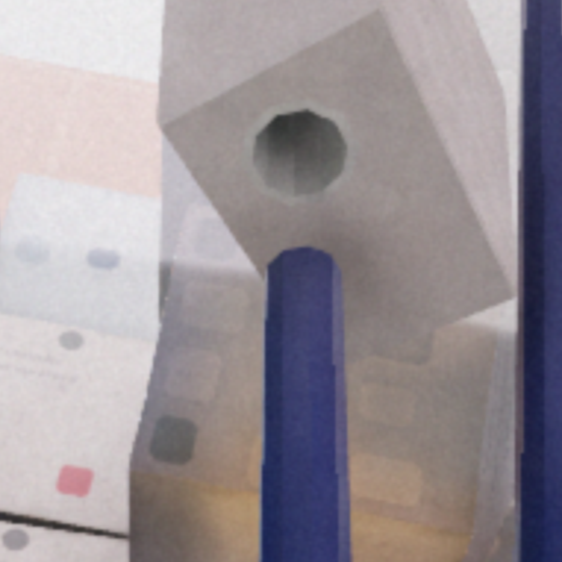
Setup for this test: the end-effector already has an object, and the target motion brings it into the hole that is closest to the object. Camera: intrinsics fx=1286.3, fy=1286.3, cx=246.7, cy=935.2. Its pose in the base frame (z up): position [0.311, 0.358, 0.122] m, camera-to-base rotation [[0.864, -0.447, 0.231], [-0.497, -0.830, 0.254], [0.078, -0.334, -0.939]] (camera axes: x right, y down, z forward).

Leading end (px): (302, 279)
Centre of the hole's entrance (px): (299, 154)
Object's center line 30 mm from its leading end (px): (304, 522)
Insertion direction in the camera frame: [0.02, -0.94, 0.34]
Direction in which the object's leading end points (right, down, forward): [0.01, -0.94, 0.35]
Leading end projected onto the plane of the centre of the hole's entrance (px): (303, 208)
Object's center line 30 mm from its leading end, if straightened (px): (300, 526)
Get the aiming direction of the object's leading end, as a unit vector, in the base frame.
[0.51, 0.86, -0.02]
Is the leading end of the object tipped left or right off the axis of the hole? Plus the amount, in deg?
Left, 1°
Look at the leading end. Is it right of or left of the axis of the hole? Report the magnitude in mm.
Right, 0.4 mm
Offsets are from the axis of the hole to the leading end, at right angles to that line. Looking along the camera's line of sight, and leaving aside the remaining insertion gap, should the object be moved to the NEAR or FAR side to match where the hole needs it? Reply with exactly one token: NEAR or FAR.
NEAR
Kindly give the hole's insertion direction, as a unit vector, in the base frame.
[0.52, 0.86, 0.00]
